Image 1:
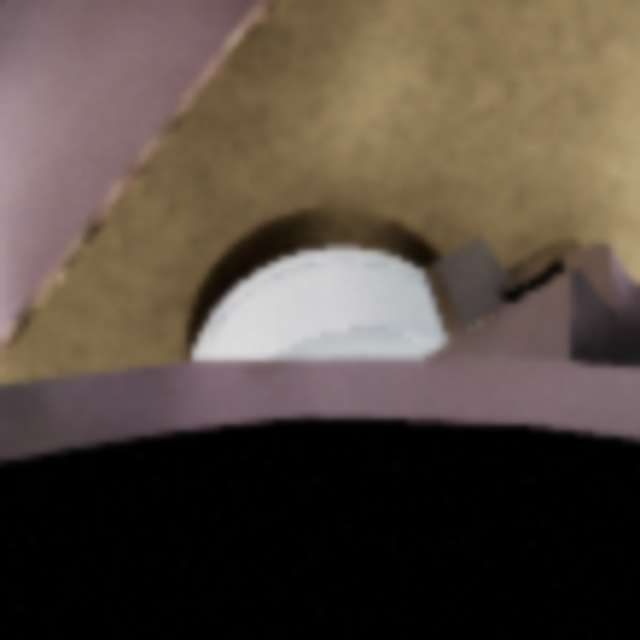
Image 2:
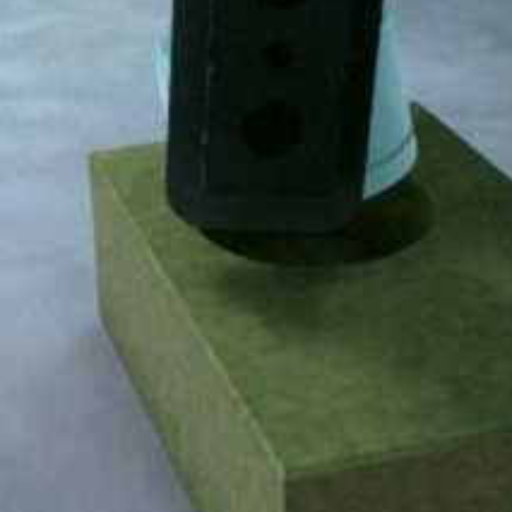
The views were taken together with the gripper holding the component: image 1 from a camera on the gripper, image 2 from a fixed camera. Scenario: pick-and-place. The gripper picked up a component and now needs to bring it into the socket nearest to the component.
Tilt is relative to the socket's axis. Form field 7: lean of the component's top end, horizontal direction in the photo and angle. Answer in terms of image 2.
Left, 10°
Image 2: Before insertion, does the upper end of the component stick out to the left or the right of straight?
left
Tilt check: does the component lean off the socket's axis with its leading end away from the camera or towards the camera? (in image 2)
Towards
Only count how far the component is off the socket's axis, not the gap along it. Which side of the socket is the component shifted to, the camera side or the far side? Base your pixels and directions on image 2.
The far side, 1.0 mm.
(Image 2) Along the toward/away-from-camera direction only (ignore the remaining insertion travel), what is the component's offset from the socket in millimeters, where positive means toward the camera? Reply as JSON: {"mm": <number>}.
{"mm": -1.0}
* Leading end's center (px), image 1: x=335, y=384
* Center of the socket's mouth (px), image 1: x=330, y=351
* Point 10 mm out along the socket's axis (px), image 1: x=338, y=376
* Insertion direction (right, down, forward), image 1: [-0.05, -0.35, 0.93]
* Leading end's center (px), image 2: x=296, y=171
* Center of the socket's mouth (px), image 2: x=311, y=209
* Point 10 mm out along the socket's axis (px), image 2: x=312, y=137
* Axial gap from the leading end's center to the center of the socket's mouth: 4.9 mm
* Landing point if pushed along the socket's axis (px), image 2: x=296, y=205
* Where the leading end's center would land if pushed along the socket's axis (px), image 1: x=331, y=371
